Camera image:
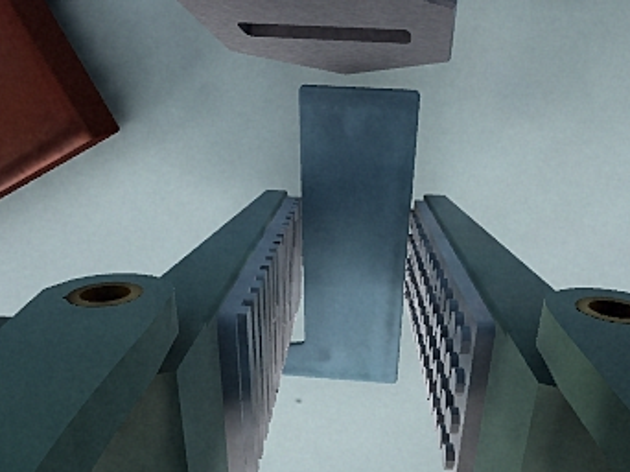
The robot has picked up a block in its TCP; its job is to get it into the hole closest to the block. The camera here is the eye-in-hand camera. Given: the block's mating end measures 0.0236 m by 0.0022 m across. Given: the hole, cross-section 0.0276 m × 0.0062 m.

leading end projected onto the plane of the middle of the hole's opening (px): [361, 64]
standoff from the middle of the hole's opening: 4 mm

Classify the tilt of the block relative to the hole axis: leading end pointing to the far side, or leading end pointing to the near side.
near side

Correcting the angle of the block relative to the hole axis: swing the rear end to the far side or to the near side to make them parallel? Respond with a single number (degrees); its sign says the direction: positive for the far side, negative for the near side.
-18

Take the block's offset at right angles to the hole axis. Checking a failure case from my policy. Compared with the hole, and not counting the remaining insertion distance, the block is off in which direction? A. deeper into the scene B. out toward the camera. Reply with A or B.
A
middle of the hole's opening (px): [324, 33]

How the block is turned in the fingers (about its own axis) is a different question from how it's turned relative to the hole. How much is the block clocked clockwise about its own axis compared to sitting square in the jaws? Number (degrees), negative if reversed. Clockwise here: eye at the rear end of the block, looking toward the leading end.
-3
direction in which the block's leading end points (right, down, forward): [0.06, -0.86, -0.50]

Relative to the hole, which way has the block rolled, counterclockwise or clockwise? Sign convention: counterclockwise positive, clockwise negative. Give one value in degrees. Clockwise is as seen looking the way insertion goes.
-6

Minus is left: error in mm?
7 mm

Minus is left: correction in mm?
-7 mm

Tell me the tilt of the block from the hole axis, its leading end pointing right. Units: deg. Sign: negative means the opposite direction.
-2

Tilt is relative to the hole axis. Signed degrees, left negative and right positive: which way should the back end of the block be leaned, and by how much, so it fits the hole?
-2°
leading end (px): [359, 85]
